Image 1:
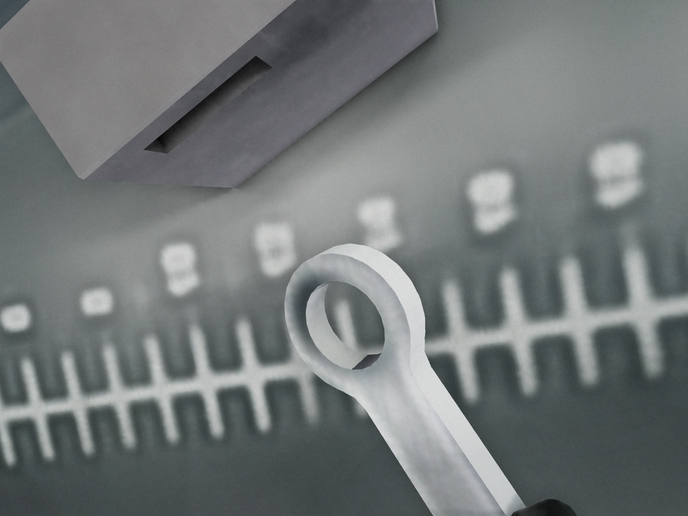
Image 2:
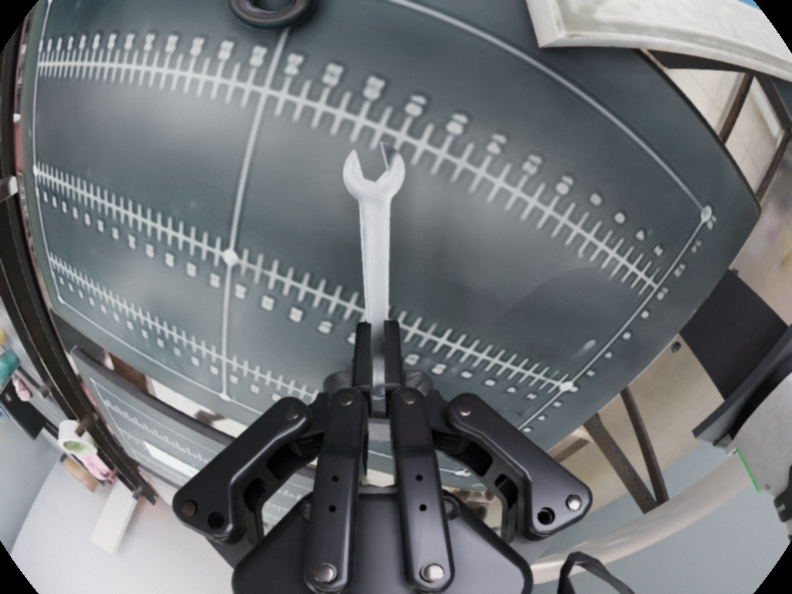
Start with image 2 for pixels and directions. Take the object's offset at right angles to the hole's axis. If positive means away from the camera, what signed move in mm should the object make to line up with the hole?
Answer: +2.3 mm
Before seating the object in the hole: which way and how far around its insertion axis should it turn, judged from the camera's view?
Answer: clockwise 21°
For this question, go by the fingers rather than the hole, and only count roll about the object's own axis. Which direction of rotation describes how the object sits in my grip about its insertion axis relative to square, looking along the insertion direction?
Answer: Counterclockwise
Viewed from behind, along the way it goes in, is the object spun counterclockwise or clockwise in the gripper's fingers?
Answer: counterclockwise
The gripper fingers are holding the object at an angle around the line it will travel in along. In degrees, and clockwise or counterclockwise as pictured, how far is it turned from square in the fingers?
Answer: 14 degrees, counterclockwise
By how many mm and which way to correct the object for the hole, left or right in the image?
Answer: 1.4 mm right
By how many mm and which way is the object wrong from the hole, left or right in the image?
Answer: 1.4 mm left
